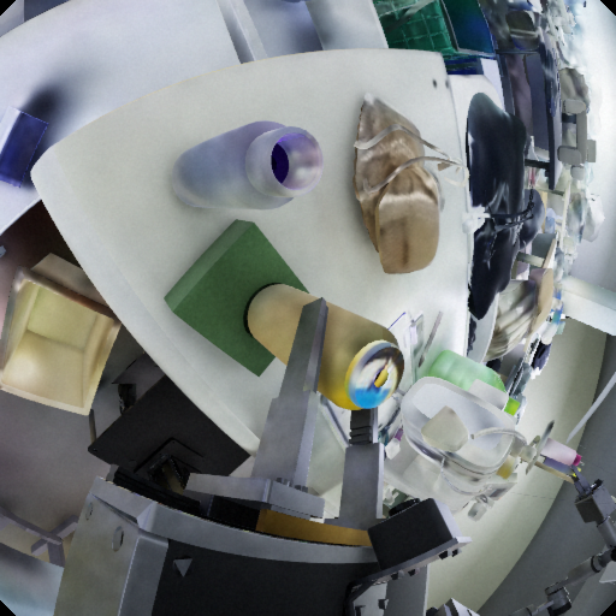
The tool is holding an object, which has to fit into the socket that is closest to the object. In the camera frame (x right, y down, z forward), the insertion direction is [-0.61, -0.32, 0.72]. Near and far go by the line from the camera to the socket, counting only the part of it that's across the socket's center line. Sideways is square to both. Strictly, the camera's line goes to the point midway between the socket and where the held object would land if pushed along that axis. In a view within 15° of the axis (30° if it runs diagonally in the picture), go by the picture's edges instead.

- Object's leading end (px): (275, 314)
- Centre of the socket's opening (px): (271, 313)
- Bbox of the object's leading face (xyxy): [247, 284, 301, 342]
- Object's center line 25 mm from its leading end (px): (290, 323)
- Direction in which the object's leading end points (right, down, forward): [-0.51, -0.24, 0.83]
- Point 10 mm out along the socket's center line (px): (278, 317)
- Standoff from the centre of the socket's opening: 4.9 mm
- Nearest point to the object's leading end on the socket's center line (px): (274, 315)
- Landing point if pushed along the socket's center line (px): (272, 312)

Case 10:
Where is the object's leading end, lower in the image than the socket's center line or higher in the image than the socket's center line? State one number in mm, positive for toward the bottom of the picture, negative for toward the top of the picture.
-0.9

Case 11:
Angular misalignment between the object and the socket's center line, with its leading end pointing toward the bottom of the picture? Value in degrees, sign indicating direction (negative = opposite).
0

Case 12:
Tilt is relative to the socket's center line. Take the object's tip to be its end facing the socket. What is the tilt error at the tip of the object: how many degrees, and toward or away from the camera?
10° away from the camera

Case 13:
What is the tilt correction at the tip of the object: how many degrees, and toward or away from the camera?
10° toward the camera
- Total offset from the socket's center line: 0.9 mm
